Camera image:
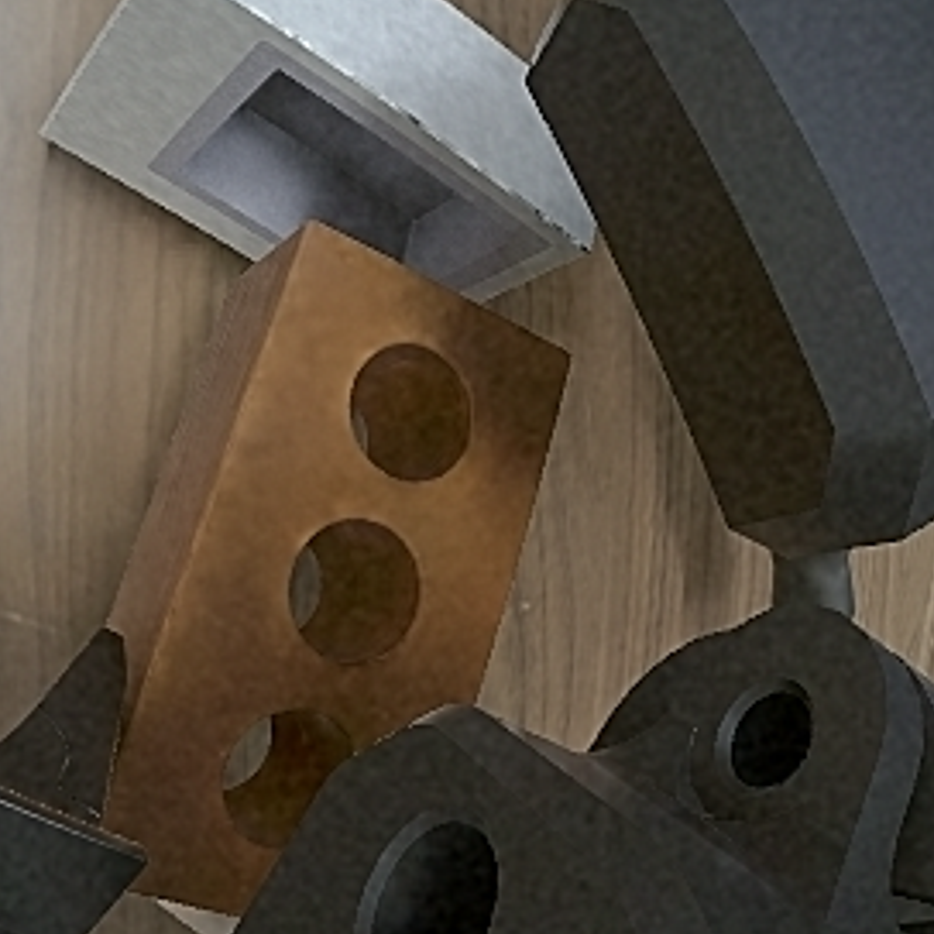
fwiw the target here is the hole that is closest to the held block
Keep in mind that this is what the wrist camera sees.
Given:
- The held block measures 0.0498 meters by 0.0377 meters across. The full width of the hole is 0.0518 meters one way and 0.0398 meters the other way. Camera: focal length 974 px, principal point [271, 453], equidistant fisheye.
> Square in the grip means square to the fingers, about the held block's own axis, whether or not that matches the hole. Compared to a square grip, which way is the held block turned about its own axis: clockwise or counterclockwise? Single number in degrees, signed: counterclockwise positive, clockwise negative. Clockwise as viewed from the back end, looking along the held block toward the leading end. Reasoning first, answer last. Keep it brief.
Across its leading end, its midline runs from [266, 252] to [511, 372]
Square in the fingers, that would run from [267, 251] to [509, 373]
So it's rolled about 1° counterclockwise
Final answer: +1

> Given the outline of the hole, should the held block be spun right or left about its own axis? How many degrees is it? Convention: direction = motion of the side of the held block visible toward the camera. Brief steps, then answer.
Across its leading end, its midline runs from [266, 252] to [511, 372]
Matched to the hole, that would run from [272, 247] to [502, 374]
So it's rolled about 6° left
Final answer: Right, 6°

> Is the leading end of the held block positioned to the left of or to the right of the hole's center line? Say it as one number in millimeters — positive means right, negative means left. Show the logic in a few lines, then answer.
Leading end at [395, 314], hole at [340, 201]
Gap along the axis ≈ 19.5 mm
Pushed straight in, it lands at [422, 227]
Its miss has a component of 85.7 px right
Scale that way ≈ 5.54 px/mm
Offset = 85.7 / 5.54 = 15.5 mm
Final answer: +15.5

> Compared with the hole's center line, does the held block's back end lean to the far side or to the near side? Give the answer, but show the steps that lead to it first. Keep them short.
If it were straight, the held block would be seen about 59° from end-on
It's seen about 68° from end-on
Its back end leans 68 - 59 = 9° to the far side, so its leading end points to the near side
Final answer: Far side

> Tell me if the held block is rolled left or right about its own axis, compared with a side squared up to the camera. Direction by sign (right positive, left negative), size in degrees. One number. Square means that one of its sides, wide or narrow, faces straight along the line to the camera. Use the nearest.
+22
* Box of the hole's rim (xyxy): [175, 68, 518, 305]
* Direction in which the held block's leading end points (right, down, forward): [0.32, -0.92, 0.21]
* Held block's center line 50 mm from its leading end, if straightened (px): [307, 587]
